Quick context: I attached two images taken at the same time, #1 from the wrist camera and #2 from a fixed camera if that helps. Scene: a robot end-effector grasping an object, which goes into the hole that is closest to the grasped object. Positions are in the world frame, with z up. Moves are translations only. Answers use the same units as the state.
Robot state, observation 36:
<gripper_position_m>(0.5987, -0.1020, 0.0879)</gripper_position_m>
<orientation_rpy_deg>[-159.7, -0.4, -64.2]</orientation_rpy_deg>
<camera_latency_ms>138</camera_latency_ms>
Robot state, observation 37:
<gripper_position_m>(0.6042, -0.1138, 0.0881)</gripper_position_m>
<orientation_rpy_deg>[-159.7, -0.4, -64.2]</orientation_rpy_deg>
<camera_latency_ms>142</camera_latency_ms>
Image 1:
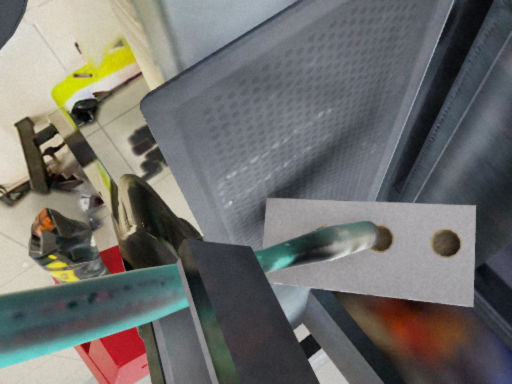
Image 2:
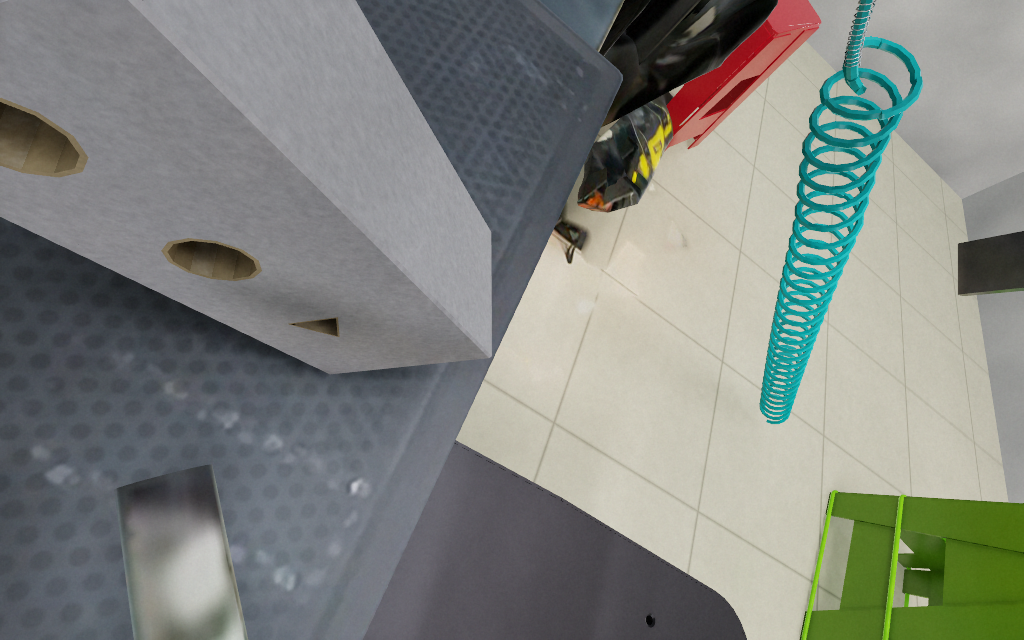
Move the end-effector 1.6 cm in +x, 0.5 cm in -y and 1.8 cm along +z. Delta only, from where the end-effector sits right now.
(0.0160, -0.0050, 0.0180)

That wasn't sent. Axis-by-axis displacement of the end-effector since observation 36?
(0.0055, -0.0118, 0.0002)

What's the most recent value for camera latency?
142 ms

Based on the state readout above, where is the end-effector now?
(0.6042, -0.1138, 0.0881)
